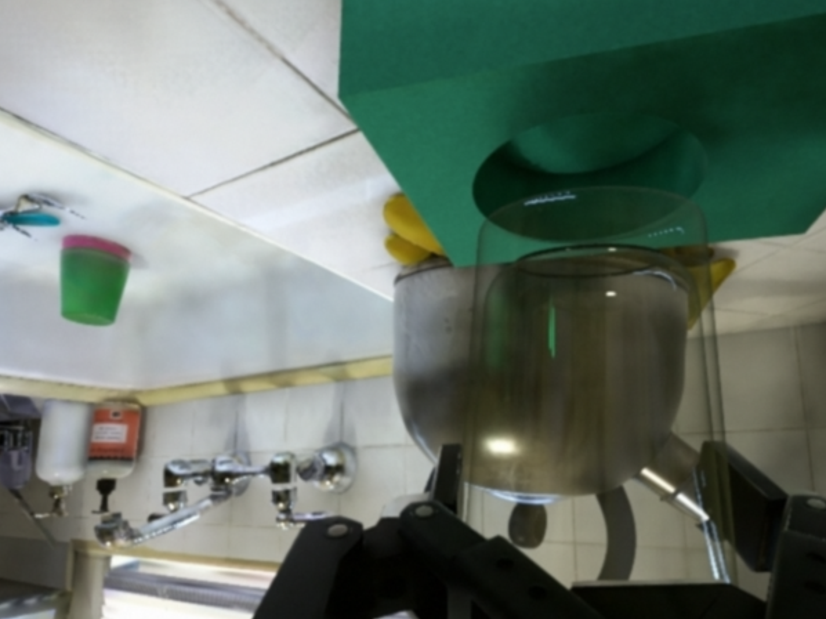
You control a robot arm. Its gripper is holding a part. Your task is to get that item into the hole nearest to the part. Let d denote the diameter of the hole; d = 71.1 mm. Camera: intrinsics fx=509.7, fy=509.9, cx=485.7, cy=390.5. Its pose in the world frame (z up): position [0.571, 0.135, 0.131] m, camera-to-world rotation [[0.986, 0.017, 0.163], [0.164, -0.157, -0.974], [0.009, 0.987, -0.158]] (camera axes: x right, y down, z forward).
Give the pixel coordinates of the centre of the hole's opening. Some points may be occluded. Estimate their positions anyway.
(584, 190)
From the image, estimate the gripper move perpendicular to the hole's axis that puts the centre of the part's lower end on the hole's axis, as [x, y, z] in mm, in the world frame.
[3.4, -9.3, 0.0]
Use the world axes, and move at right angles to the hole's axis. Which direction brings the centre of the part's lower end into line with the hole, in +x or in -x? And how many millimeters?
3 mm +x
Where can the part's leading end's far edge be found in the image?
(588, 245)
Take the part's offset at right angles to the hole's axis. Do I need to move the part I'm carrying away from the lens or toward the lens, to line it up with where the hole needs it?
I need to move it away from the lens.
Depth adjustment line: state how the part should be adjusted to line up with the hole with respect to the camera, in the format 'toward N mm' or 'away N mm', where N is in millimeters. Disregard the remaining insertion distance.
away 10 mm
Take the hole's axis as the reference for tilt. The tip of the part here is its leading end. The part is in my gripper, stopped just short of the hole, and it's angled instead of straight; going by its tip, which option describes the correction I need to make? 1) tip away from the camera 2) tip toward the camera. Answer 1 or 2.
1
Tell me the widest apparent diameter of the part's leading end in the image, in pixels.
216
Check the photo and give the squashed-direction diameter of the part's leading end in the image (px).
62
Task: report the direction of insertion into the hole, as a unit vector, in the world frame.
[0.00, 0.00, -1.00]
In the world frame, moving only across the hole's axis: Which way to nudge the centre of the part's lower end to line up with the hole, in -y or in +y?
-y
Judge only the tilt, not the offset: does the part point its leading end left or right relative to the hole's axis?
right
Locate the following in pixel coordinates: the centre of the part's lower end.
(586, 220)
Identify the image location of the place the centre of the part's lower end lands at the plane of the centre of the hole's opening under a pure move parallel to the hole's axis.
(584, 172)
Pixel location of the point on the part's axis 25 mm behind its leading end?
(587, 306)
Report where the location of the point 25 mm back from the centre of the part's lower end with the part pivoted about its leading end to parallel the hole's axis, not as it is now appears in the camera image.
(590, 302)
